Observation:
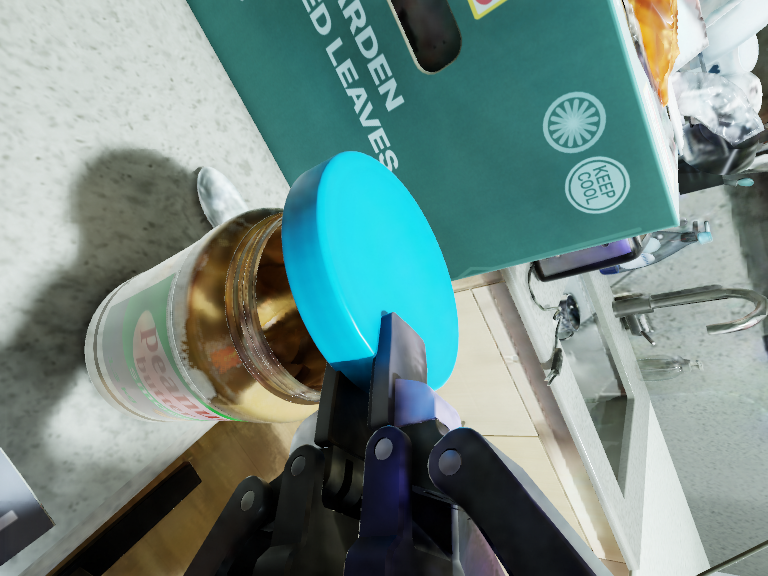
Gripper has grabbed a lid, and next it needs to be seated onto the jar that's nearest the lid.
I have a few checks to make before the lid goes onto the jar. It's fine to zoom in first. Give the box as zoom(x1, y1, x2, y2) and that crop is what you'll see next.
zoom(140, 90, 520, 470)
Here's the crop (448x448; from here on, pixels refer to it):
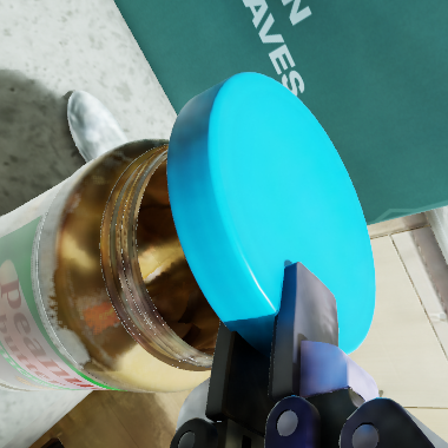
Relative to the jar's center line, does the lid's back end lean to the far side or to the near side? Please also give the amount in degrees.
Far side, 11 degrees
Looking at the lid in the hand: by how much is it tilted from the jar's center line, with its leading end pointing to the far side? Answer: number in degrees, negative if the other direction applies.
-11
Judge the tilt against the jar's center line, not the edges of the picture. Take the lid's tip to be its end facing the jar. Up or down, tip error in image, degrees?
Down 5°
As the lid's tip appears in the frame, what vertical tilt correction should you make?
Tip tilted up
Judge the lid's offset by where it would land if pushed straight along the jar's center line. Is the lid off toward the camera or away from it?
toward
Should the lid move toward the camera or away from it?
away
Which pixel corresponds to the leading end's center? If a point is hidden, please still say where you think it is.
(270, 223)
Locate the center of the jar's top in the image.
(229, 245)
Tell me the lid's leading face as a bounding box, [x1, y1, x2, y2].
[165, 91, 339, 366]
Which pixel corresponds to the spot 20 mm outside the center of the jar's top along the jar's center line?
(266, 235)
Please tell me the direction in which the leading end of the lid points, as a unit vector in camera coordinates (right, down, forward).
[-0.82, 0.32, 0.47]
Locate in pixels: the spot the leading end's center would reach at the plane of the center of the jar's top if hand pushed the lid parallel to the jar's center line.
(214, 239)
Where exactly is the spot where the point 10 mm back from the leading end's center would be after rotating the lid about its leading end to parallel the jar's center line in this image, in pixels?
(292, 217)
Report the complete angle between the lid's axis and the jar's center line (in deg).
12 degrees
